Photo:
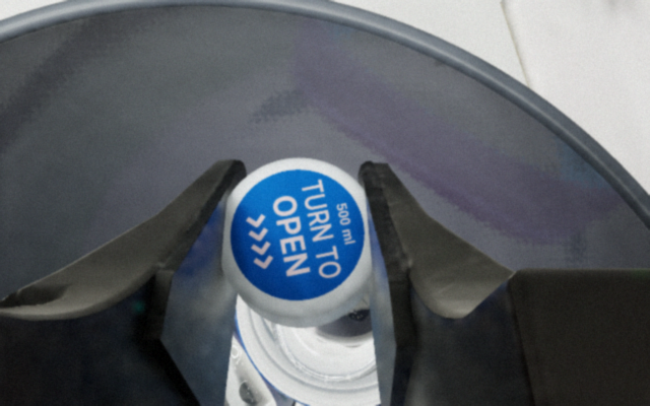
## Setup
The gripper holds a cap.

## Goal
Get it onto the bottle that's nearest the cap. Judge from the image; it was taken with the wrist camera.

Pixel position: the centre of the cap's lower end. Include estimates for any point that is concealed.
(302, 251)

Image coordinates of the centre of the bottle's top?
(333, 322)

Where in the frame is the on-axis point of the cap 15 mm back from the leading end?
(297, 235)

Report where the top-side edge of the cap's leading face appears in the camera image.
(303, 179)

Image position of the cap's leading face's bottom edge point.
(301, 328)

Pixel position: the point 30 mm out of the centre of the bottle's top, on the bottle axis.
(326, 341)

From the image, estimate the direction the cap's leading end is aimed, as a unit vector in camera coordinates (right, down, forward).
[0.03, 0.27, 0.96]

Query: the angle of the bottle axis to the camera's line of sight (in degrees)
6.5°

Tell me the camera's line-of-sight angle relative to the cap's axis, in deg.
11.9°

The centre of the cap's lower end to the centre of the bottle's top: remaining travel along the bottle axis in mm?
Unclear from nearly end-on: probably 0 to 15 mm. A side view would settle it.

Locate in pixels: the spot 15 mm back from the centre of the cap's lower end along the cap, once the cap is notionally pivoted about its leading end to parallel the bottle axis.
(295, 251)

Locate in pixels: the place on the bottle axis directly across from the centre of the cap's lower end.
(332, 326)

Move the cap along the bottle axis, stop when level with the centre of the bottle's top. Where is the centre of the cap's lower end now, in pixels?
(305, 251)

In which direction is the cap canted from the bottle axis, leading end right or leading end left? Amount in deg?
Left, 1.4°

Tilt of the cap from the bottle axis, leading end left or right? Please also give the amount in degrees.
Left, 1.4°

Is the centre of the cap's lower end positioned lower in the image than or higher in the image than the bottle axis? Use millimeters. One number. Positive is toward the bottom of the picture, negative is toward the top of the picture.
-15.2

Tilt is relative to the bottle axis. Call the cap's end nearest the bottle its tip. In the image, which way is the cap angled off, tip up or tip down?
Tip down

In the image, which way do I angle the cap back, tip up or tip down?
Tip up
